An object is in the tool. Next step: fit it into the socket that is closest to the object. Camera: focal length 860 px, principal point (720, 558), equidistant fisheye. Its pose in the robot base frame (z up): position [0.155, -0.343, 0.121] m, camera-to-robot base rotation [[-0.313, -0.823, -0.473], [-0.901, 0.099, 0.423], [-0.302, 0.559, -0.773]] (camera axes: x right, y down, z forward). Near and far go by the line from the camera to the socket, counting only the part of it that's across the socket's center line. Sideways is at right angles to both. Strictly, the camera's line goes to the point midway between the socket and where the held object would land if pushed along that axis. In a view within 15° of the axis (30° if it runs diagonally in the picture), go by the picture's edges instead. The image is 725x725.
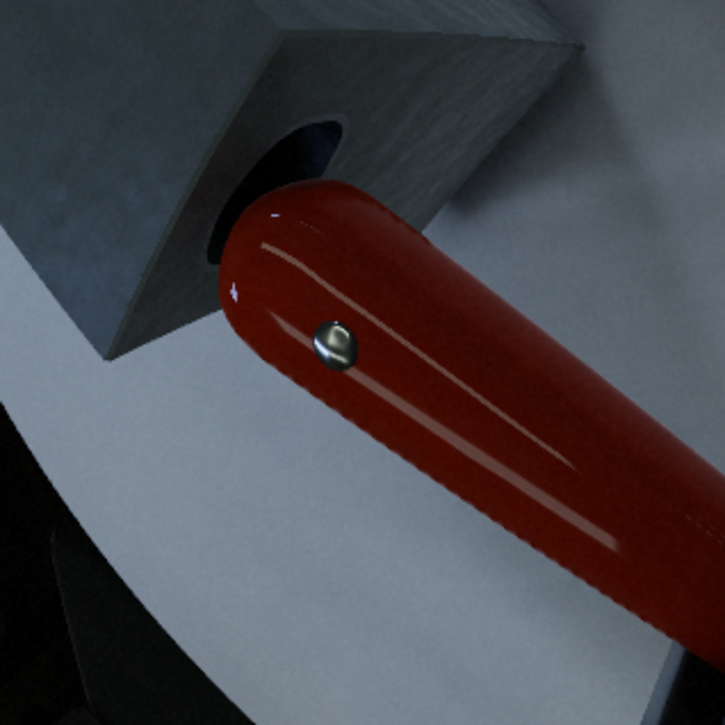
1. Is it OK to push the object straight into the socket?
Not yet. Swing the object's rear end 11 degrees left, pivoting on its leading end. Move the object 4.2 mm right and 6.4 mm to the far side. Then slide it straight in.

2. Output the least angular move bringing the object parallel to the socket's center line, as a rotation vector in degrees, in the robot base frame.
[-3, 6, -8]

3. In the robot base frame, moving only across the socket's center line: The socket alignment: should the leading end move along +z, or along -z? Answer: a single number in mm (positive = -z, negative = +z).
7.6

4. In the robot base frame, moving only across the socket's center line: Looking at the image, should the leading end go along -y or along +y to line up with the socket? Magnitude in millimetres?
1.3 mm +y

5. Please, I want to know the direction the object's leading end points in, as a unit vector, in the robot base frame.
[0.83, 0.54, 0.12]
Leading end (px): (242, 226)
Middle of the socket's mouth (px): (272, 194)
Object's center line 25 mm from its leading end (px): (444, 372)
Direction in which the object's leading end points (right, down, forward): [-0.78, -0.57, -0.26]
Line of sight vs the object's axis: 66 degrees
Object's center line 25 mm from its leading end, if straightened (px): (411, 411)
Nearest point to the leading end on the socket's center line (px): (290, 213)
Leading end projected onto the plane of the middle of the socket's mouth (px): (224, 205)
